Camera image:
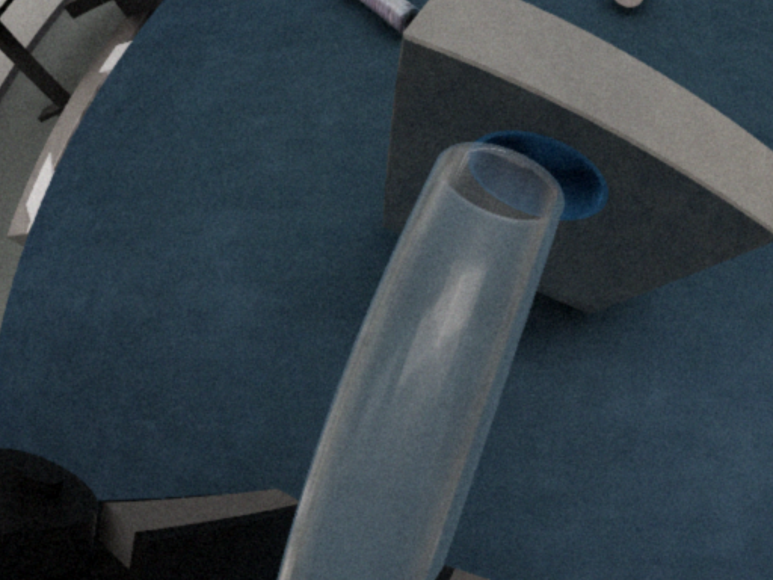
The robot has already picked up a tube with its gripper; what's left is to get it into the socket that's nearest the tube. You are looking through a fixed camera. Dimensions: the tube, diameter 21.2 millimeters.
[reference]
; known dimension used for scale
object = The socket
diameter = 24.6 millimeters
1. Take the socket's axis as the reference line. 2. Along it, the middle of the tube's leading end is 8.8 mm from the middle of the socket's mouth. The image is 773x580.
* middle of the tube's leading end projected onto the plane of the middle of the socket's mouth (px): (517, 143)
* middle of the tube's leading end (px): (499, 185)
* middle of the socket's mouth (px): (536, 180)
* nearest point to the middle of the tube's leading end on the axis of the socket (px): (521, 220)
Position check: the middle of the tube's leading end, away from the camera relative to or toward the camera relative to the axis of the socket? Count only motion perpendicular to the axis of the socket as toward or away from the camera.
toward
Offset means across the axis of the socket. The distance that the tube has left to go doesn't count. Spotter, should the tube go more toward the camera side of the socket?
No
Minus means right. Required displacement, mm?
-5.4 mm
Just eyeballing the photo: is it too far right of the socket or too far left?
It's too far left.
